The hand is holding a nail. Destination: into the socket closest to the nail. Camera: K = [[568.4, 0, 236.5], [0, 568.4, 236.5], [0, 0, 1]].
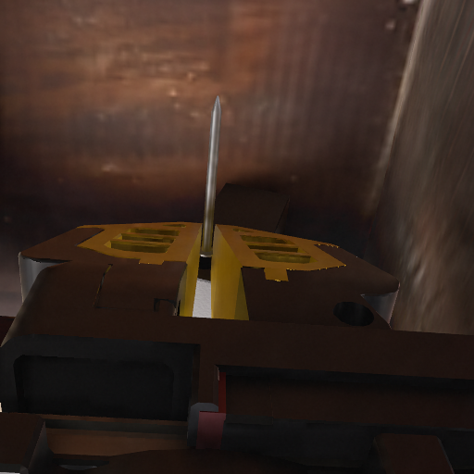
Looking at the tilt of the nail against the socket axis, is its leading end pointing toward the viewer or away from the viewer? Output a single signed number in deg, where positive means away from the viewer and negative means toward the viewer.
-6

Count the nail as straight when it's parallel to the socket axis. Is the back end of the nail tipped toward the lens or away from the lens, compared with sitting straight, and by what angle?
Away from the lens, 6°

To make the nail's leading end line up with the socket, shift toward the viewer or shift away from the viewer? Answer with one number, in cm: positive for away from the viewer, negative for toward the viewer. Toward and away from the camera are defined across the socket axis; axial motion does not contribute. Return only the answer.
0.6

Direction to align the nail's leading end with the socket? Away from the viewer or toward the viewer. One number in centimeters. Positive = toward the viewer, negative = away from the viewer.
-0.6

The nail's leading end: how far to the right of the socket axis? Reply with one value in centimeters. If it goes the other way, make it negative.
0.0
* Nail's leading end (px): (206, 252)
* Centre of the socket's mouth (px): (203, 263)
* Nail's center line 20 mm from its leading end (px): (211, 183)
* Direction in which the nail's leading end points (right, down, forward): [-0.09, 0.89, 0.45]
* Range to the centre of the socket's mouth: 16.2 cm
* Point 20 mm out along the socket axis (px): (207, 201)

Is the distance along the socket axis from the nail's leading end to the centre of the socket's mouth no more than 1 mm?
No
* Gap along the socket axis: 0.8 cm
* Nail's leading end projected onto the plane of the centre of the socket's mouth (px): (204, 274)
